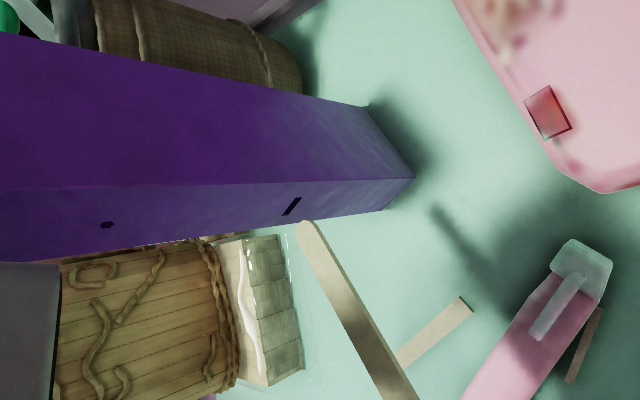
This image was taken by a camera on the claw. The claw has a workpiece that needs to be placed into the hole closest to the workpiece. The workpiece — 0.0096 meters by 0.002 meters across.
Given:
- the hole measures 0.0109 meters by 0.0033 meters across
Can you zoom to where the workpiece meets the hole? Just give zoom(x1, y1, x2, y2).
zoom(210, 140, 380, 310)
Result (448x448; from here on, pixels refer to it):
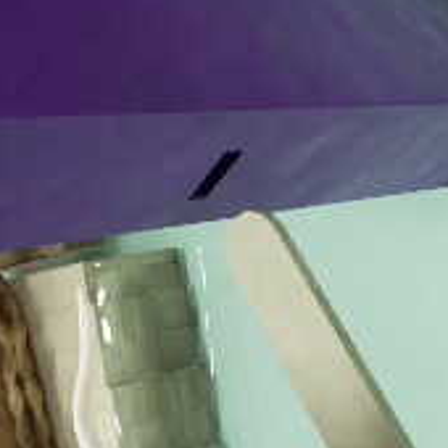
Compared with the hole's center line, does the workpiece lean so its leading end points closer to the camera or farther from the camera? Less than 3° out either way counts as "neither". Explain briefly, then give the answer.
If it were straight, the workpiece would be seen about 68° from end-on
It's seen about 68° from end-on
Its rear end leans 68 - 68 = 0°
Answer: neither
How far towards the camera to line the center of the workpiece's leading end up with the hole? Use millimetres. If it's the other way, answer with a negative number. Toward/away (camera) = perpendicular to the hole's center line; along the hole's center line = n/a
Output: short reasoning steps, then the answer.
Leading end at (239, 217), hole at (215, 175)
Gap along the axis ≈ 9.2 mm
Pushed straight in, it lands at (208, 161)
Its miss has a component of 16.0 px closer to the camera
Scale that way ≈ 3.2 px/mm
Offset = 16.0 / 3.2 = 5.0 mm
Answer: -5.0
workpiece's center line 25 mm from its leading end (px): (336, 389)
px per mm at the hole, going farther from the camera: 3.1
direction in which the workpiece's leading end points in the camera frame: [-0.48, -0.78, 0.40]
